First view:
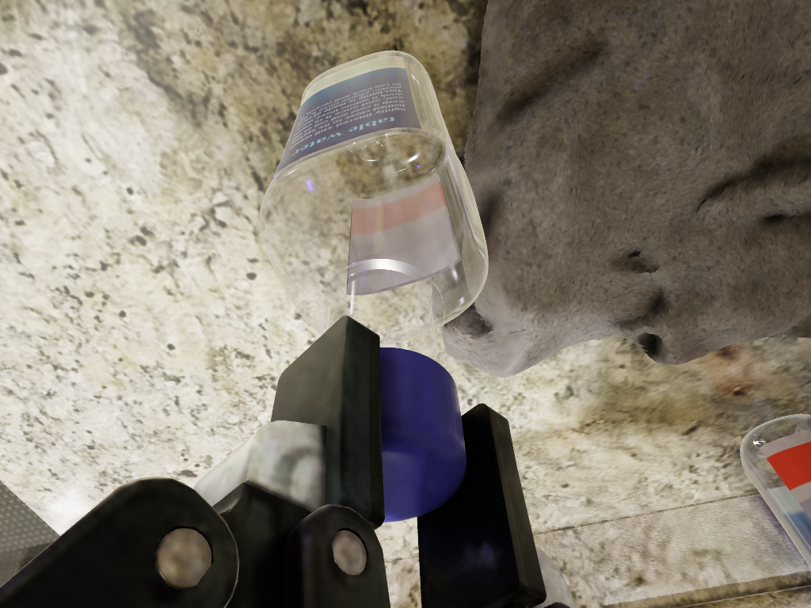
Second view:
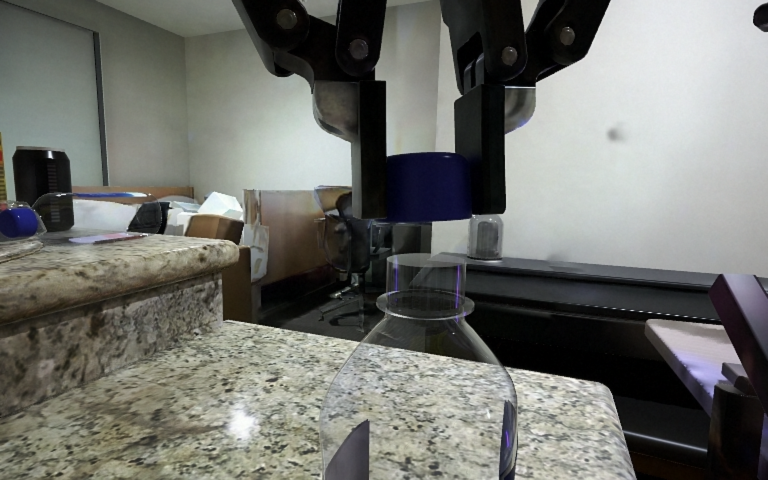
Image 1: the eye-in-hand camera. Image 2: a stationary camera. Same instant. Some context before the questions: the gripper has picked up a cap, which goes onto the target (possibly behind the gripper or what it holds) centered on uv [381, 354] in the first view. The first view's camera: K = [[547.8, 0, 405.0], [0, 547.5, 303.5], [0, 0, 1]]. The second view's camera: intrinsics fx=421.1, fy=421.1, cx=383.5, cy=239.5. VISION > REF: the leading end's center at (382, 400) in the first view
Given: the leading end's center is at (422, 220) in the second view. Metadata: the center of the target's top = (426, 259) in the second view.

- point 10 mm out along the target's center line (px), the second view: (427, 228)

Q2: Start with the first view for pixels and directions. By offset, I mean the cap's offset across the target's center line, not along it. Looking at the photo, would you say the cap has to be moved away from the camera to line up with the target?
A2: No

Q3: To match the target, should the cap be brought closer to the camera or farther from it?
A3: Closer
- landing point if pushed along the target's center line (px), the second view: (421, 258)
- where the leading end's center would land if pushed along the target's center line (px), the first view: (381, 360)
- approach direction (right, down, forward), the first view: [-0.05, -0.57, 0.82]

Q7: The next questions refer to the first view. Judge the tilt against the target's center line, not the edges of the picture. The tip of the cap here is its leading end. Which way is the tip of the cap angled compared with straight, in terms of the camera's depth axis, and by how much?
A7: Toward the camera, 5°
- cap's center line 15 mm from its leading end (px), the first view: (383, 463)

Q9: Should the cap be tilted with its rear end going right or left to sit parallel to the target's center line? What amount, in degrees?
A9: 0°
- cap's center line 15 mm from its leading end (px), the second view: (420, 172)

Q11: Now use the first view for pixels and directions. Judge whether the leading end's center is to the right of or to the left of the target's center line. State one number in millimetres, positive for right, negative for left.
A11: 0.0
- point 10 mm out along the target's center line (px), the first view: (381, 385)
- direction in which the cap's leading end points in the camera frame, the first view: [-0.05, -0.63, 0.77]

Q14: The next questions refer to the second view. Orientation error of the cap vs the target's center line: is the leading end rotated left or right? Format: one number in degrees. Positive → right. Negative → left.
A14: 4

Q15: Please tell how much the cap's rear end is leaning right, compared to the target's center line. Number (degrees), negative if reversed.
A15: -4

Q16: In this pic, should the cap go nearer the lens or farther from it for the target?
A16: Nearer

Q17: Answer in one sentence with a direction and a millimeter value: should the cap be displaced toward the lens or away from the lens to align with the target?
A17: It should be displaced 0.9 mm toward the lens.
